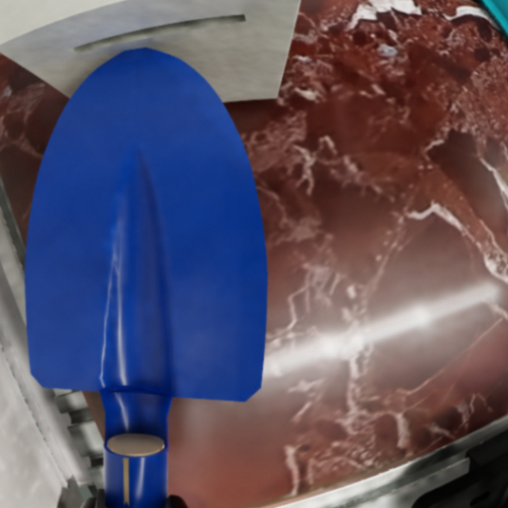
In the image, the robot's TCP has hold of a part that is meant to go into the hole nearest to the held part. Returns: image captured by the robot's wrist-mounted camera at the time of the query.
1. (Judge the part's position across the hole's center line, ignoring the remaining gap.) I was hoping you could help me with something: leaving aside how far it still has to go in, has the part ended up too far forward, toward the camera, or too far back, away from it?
back

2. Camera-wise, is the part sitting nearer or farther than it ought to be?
farther

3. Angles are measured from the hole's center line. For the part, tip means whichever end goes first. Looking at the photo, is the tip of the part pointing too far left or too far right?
It's pointing too far right.

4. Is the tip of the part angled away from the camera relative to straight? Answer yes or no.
yes

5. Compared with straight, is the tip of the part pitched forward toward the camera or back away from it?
The tip is pitched back away from the camera.

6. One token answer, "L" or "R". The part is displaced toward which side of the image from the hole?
L

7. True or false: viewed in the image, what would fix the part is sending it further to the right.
True
